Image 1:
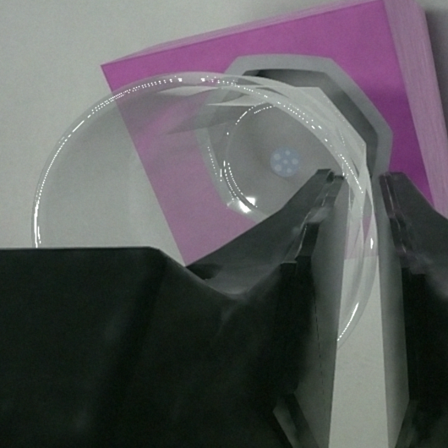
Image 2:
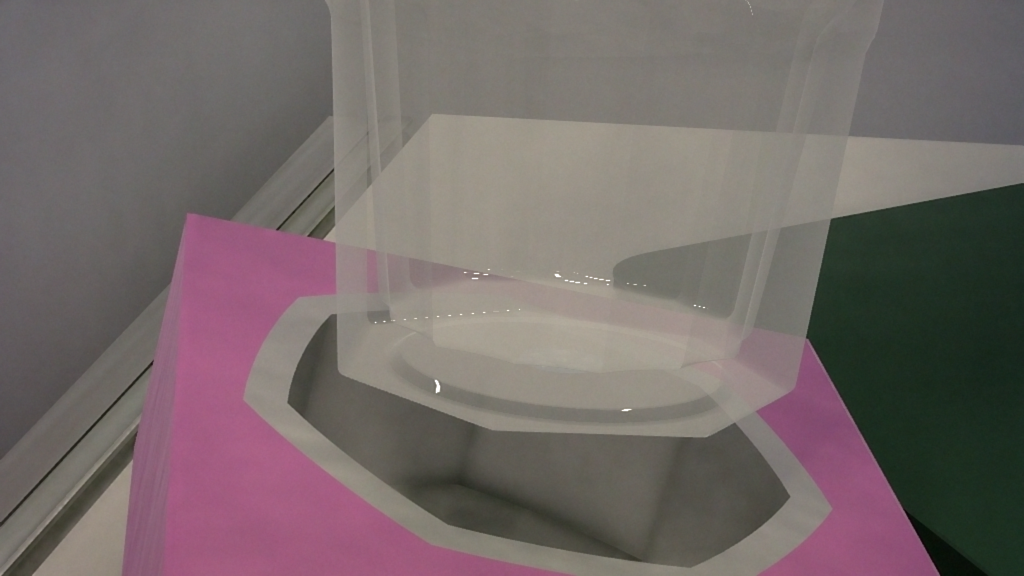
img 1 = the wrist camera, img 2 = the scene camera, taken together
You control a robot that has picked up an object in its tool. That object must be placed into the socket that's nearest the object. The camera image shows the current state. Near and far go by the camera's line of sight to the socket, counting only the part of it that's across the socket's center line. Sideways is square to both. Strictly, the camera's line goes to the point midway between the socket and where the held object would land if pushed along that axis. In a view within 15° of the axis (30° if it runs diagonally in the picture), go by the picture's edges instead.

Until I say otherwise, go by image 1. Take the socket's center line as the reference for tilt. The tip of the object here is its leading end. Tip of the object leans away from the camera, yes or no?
Yes

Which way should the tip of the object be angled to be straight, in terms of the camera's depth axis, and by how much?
Toward the camera, 13°

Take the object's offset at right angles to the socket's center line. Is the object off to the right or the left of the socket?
It's off to the right.

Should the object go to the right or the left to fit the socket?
It should go to the left.
